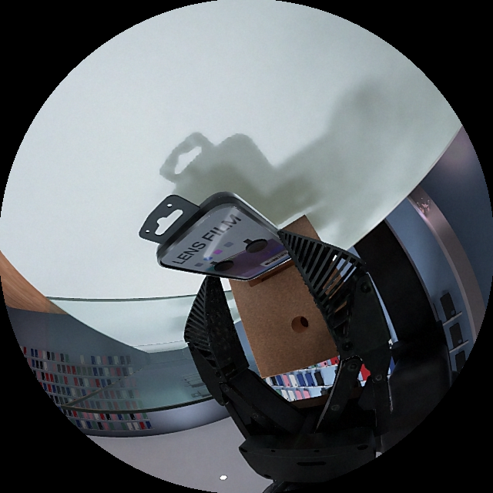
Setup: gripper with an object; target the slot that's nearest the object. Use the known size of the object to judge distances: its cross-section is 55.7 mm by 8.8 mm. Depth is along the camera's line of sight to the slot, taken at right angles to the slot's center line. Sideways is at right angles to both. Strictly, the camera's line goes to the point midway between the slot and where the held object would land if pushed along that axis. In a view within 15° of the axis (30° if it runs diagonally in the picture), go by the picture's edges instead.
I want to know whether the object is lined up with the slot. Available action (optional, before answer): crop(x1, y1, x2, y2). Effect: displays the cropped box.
crop(90, 80, 360, 350)
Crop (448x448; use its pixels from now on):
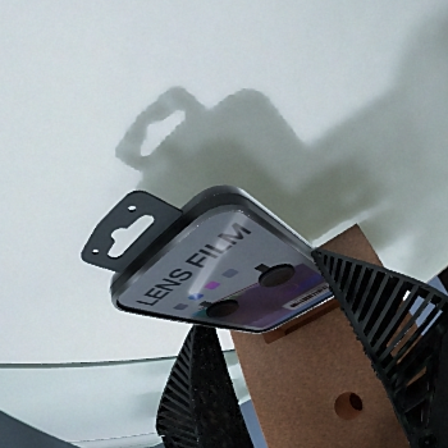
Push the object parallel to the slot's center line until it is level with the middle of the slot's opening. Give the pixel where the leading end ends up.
(307, 309)
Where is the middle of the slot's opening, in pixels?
(307, 309)
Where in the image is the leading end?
(302, 306)
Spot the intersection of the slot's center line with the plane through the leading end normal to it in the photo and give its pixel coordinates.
(301, 306)
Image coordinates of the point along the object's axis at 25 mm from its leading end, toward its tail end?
(277, 297)
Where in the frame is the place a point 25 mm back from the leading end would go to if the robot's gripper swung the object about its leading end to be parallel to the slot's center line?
(280, 294)
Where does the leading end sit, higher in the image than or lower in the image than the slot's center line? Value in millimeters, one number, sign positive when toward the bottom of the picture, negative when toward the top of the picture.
0
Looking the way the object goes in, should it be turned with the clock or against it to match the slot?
Against it
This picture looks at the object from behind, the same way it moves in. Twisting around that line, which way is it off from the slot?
Clockwise.
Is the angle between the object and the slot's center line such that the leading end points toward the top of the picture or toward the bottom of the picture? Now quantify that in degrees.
up, 4 degrees
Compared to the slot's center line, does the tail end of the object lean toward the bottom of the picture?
yes
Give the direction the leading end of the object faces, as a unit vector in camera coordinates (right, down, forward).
[0.55, 0.24, 0.80]
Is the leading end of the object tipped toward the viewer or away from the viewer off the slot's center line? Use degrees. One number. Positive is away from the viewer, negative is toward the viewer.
-1
